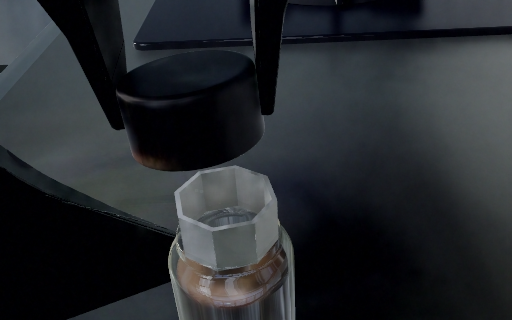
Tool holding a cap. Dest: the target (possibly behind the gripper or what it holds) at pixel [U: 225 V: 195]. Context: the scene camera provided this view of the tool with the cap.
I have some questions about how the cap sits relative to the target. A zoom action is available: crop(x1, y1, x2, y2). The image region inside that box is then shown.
crop(90, 70, 320, 300)
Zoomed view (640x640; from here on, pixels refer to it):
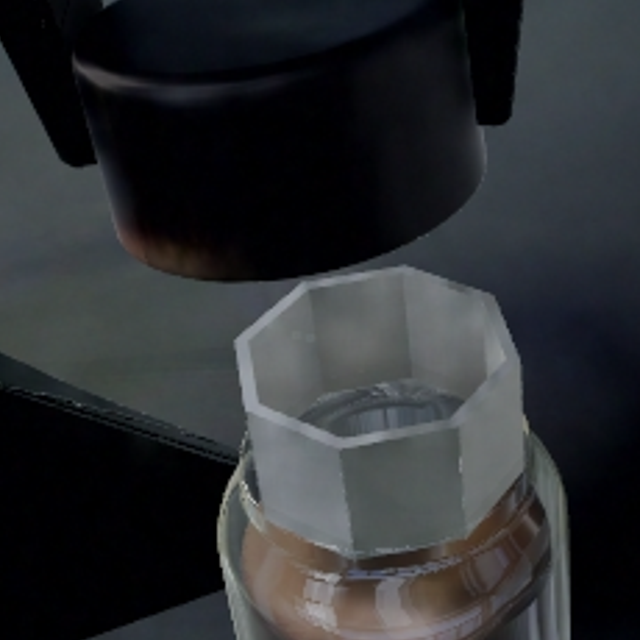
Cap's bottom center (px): (302, 188)
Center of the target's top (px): (375, 349)
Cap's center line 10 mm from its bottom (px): (282, 94)
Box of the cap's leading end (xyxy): [116, 109, 488, 285]
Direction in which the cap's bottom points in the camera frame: [0.14, 0.86, 0.48]
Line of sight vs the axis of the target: 51.4°
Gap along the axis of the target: 21 mm
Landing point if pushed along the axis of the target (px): (325, 354)
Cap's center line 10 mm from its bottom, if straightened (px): (290, 98)
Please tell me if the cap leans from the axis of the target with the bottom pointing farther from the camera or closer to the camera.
Closer
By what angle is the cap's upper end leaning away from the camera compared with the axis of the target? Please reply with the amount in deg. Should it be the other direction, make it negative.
6.5
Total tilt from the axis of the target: 7.6°
